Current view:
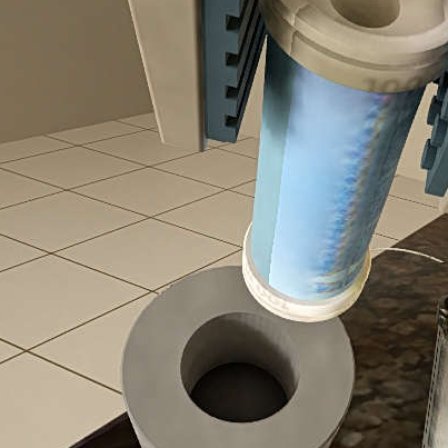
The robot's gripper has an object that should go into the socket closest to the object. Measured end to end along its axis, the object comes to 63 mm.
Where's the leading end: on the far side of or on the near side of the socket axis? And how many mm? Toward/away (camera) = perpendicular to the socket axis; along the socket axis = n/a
7.6 mm to the far side

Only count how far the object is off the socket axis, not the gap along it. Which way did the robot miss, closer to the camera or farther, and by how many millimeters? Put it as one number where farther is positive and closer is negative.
+7.6 mm

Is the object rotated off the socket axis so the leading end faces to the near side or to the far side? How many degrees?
0°

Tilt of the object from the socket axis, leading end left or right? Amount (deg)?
0°
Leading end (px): (305, 267)
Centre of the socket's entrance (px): (242, 365)
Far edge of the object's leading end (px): (312, 215)
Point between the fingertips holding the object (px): (344, 90)
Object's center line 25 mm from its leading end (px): (323, 182)
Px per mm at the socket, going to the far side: 4.8
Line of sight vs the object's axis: 28°
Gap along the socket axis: 30.8 mm
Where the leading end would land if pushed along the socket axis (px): (289, 336)
